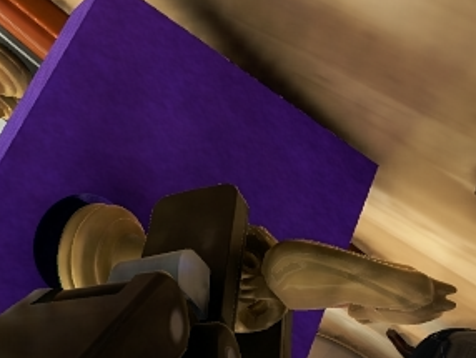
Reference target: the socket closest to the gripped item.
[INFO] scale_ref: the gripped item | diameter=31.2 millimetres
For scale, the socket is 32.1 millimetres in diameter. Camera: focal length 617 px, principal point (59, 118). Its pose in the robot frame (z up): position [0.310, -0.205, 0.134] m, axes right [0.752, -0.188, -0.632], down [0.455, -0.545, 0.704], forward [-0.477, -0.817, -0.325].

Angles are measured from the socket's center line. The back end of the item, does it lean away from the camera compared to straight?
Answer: Yes
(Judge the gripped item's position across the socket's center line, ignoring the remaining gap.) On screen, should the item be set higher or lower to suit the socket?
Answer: higher
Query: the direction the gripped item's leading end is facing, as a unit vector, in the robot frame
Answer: [-0.82, -0.51, 0.26]
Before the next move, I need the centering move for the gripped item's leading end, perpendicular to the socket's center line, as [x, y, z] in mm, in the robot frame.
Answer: [-1.3, 1.0, -2.2]
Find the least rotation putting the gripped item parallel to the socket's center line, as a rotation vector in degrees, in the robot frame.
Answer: [12, -9, 20]
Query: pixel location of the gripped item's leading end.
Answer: (94, 258)
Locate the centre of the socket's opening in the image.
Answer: (84, 247)
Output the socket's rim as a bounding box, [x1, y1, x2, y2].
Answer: [33, 193, 133, 302]
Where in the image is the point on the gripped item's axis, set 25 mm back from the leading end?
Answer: (166, 265)
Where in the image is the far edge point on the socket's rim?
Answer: (133, 253)
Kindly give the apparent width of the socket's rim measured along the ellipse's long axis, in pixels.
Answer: 109
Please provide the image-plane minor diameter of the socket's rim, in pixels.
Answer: 100
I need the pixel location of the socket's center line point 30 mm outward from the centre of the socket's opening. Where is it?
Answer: (125, 251)
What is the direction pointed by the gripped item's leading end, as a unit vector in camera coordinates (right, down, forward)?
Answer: [-0.69, 0.09, 0.72]
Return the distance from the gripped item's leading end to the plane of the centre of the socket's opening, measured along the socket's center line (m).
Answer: 0.0088
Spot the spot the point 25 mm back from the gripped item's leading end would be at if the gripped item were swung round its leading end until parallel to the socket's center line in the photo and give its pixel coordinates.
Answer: (131, 263)
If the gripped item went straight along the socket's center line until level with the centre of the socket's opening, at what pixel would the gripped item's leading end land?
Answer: (84, 256)
